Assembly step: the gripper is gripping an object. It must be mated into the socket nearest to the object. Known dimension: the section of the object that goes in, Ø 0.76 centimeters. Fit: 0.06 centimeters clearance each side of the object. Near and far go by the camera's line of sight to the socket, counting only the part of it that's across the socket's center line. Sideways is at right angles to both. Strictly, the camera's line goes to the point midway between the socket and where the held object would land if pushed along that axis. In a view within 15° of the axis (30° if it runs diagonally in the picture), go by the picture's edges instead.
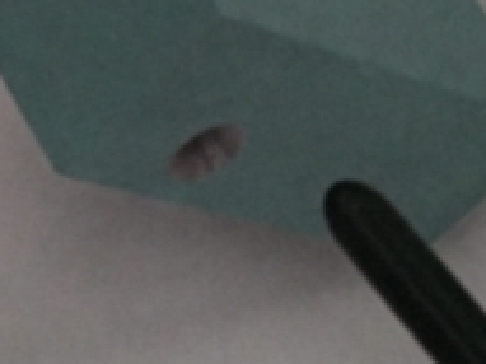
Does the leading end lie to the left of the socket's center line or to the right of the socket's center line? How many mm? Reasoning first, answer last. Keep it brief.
Leading end at [332, 186], socket at [206, 152]
Gap along the axis ≈ 11.3 mm
Pushed straight in, it lands at [283, 109]
Its miss has a component of 88.1 px right
Scale that way ≈ 9.18 px/mm
Offset = 88.1 / 9.18 = 9.6 mm
So: 9.6 mm right
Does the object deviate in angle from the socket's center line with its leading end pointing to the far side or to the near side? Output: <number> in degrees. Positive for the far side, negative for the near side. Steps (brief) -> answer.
If it were straight, the object would be seen about 63° from end-on
It's seen about 62° from end-on
Its rear end leans 63 - 62 = 1° to the near side, so its leading end points to the far side
So: +1
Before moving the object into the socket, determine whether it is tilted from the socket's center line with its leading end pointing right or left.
left
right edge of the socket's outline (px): [240, 131]
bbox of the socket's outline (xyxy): [170, 125, 241, 179]
